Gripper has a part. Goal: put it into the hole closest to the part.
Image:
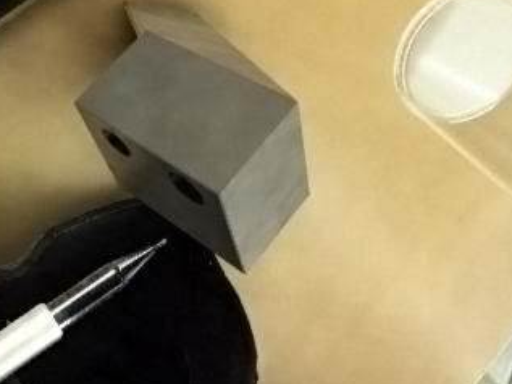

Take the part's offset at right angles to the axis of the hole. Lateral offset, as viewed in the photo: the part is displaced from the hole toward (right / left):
Right
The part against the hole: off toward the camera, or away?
toward the camera
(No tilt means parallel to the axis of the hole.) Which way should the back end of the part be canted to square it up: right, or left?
It should be canted right.
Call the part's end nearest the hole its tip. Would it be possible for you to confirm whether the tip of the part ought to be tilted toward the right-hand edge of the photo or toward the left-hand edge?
It ought to be tilted toward the left-hand edge.
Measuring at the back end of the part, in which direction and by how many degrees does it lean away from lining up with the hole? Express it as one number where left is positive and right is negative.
+13°
